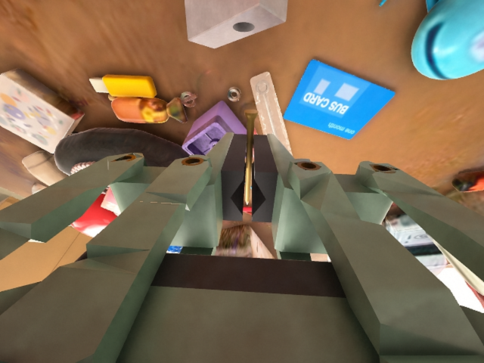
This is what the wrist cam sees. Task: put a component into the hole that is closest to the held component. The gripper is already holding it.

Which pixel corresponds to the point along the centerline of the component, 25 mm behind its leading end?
(249,154)
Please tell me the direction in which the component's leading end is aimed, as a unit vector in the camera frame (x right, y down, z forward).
[0.01, -0.79, -0.61]
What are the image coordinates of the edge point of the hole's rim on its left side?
(232,27)
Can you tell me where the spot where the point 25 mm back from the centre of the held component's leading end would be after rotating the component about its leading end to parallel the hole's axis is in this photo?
(249,159)
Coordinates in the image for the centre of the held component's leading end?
(251,111)
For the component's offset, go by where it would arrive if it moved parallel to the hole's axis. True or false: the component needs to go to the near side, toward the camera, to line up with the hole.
False
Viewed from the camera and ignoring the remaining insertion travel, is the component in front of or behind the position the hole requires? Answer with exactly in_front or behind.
in_front
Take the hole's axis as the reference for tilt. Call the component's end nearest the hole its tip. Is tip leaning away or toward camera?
toward
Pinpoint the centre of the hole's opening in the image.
(243,27)
